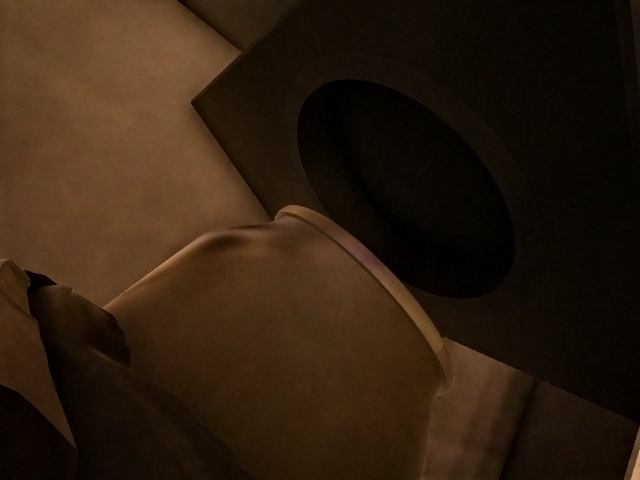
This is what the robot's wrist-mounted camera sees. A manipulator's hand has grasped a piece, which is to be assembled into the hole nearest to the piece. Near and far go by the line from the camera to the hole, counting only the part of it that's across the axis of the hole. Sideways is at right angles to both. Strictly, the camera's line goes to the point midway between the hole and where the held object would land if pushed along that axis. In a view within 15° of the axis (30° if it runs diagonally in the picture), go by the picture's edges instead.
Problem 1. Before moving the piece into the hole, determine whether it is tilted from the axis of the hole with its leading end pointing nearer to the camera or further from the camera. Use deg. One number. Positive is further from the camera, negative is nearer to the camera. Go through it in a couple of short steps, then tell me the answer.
If it were straight, the piece would be seen about 72° from end-on
It's seen about 75° from end-on
Its rear end leans 75 - 72 = 3° further from the camera, so its leading end points nearer to the camera
=> -3

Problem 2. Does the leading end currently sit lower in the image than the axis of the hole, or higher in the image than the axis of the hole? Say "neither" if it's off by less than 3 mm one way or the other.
lower

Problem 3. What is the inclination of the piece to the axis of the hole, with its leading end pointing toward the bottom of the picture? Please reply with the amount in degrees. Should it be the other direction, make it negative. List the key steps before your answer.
Leading end at (357, 296)
30 mm back along its center line: (258, 389)
If it were straight, that would be at (262, 394)
The difference has a component of 6.3 px toward the top of the picture
At about 4.81 px/mm, that's 6.3 / 4.81 = 1.3 mm
Its rear end leans asin(1.3 / 30) = 2° that way, so its leading end points toward the bottom of the picture
=> 2

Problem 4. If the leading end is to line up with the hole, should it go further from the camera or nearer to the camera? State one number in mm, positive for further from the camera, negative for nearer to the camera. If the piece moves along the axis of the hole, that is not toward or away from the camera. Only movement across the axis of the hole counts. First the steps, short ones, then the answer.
Leading end at (357, 296), hole at (385, 204)
Gap along the axis ≈ 25.4 mm
Pushed straight in, it lands at (420, 229)
Its miss has a component of 6.8 px nearer to the camera
Scale that way ≈ 2.0 px/mm
Offset = 6.8 / 2.0 = 3.4 mm
=> 3.4
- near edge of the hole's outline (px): (449, 125)
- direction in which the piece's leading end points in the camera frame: [0.73, -0.61, 0.29]
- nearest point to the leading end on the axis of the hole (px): (321, 265)
